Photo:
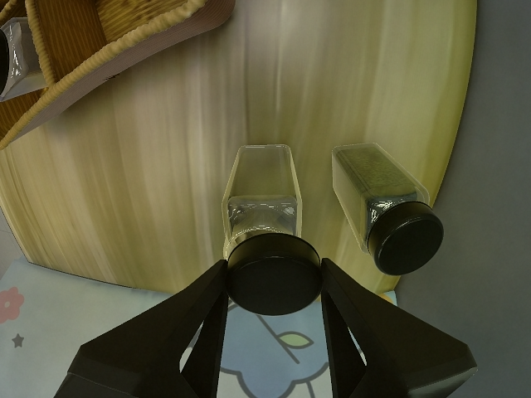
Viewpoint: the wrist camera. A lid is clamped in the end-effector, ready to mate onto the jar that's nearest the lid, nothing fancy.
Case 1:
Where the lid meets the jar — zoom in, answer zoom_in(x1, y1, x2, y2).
zoom_in(180, 190, 370, 380)
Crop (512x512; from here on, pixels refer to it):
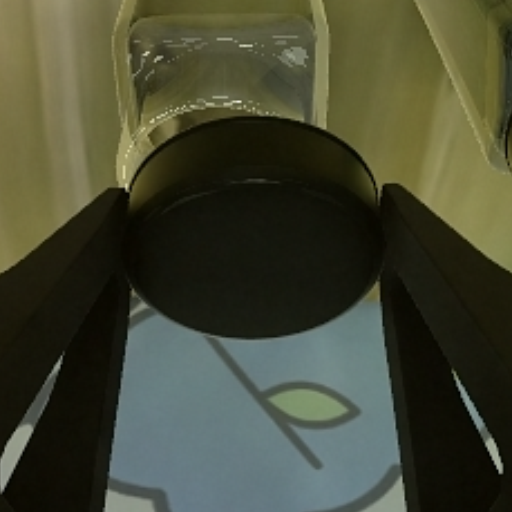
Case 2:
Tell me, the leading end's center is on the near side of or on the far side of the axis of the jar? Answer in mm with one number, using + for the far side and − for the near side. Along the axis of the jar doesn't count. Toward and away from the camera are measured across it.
+2.0
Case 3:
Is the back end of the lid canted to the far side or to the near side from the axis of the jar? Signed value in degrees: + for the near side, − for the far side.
+1.0
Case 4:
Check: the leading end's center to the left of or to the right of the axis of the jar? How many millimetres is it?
right, 5.7 mm
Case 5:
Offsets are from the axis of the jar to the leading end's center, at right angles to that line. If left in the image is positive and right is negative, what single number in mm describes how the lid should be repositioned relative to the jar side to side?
+5.7 mm
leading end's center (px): [252, 212]
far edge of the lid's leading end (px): [250, 289]
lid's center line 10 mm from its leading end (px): [253, 256]
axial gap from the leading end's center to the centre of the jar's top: 6.1 mm
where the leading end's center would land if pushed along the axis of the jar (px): [252, 188]
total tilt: 1.0°
